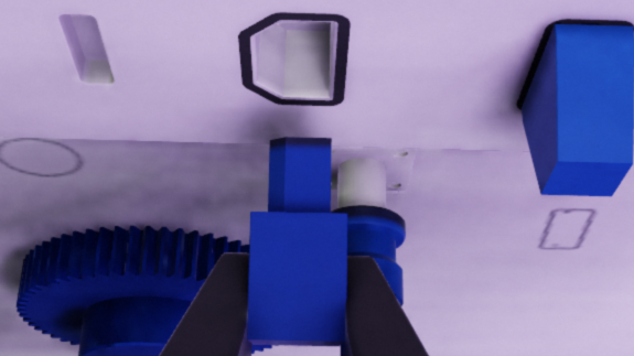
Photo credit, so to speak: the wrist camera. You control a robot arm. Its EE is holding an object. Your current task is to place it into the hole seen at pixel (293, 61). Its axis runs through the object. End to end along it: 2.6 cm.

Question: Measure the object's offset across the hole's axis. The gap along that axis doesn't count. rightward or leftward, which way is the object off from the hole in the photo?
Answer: rightward
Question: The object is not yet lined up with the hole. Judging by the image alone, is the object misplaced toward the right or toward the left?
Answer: Toward the right
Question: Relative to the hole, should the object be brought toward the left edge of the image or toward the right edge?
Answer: It should be brought toward the left edge.
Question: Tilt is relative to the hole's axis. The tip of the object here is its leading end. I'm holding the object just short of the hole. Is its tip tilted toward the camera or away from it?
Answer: Toward the camera.
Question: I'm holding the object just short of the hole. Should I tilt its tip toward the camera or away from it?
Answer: Away from the camera.
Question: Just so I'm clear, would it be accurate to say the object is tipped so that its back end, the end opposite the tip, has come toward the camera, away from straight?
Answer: No
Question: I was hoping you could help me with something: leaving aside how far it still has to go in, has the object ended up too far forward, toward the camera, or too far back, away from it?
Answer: back
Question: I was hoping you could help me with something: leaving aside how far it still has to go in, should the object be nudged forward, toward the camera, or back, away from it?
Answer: forward
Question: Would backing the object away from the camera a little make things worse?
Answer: Yes
